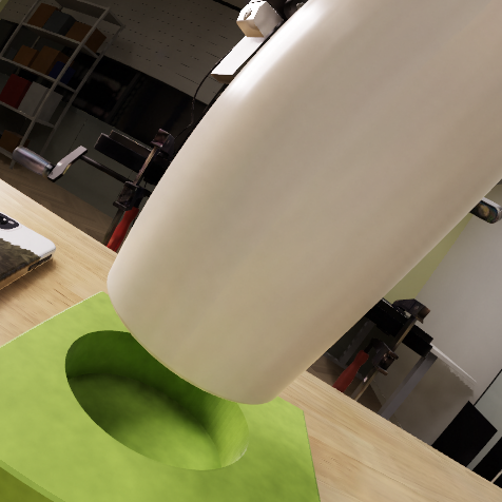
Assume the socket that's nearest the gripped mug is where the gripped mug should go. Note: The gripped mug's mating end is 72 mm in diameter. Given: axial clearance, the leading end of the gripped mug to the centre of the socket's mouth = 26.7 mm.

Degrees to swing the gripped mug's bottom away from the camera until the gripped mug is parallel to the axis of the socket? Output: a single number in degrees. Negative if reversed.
-2

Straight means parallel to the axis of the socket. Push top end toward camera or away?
away

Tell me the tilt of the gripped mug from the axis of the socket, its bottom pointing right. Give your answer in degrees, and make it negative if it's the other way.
-6

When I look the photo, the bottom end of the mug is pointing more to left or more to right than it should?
left
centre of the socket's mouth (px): [162, 390]
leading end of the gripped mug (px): [196, 329]
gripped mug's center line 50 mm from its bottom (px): [294, 207]
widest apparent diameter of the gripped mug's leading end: 208 px
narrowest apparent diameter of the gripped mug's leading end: 82 px
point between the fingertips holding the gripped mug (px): [242, 97]
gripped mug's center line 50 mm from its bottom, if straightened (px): [281, 197]
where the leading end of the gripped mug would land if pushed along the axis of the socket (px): [161, 390]
